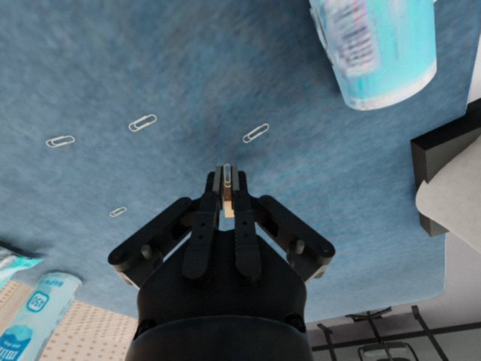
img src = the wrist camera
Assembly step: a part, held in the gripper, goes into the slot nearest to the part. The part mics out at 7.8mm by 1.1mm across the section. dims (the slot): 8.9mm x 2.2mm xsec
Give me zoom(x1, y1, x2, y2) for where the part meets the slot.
zoom(180, 150, 280, 250)
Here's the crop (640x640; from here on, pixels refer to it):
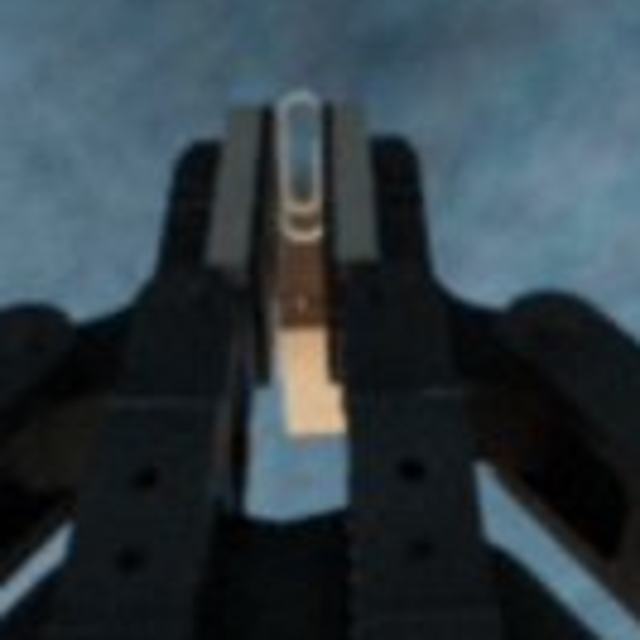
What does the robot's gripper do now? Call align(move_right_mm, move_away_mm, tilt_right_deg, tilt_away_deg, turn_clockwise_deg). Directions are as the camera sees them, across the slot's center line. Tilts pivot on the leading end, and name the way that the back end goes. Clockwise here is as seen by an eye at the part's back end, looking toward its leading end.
align(3.0, -4.6, -1, 2, 1)
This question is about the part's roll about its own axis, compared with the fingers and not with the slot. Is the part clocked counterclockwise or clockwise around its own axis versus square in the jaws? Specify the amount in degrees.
Can't tell exactly from this view: somewhere between 27° clockwise and 6° counterclockwise. A closer look or another angle would help.
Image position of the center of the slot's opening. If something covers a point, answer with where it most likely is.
(328, 301)
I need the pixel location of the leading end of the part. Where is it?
(305, 239)
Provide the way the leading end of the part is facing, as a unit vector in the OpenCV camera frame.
[0.00, 0.75, 0.66]
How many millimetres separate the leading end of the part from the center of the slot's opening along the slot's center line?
9.6 mm
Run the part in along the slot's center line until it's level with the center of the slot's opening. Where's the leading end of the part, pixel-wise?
(308, 283)
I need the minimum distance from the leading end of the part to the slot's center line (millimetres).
5.5
